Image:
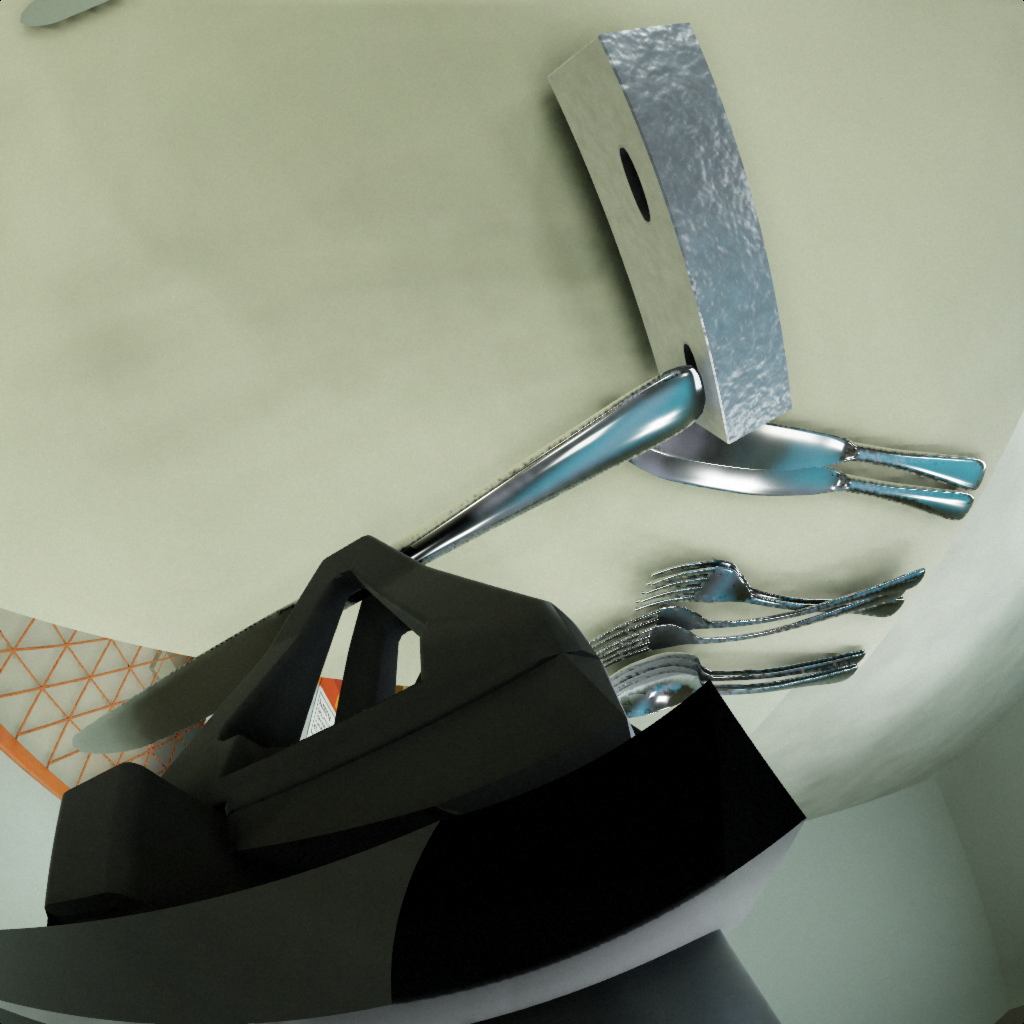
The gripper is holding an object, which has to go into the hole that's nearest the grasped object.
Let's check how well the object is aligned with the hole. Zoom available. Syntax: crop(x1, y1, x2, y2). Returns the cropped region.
crop(520, 310, 770, 560)
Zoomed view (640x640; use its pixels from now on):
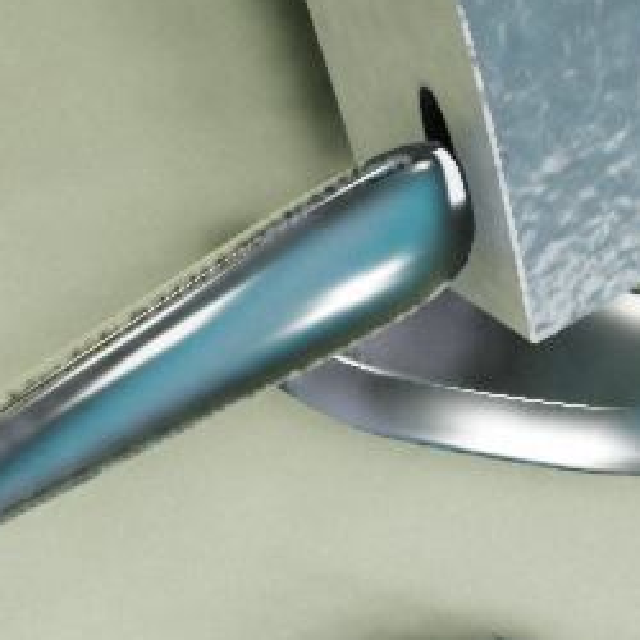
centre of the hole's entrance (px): [445, 167]
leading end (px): [466, 195]
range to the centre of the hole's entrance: 14.2 cm
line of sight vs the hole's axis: 64.4°
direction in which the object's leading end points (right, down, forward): [0.86, -0.50, 0.09]
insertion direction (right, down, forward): [0.88, -0.47, 0.00]

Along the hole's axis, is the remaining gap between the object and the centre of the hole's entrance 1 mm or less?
yes
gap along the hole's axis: 0 mm

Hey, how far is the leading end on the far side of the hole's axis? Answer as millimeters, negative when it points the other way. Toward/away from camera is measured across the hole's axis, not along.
-2

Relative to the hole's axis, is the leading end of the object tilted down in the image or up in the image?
up

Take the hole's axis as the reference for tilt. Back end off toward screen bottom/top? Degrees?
Toward screen bottom, 1.8°

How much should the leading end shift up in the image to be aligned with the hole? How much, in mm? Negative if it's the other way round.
4

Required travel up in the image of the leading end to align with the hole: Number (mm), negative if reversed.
4
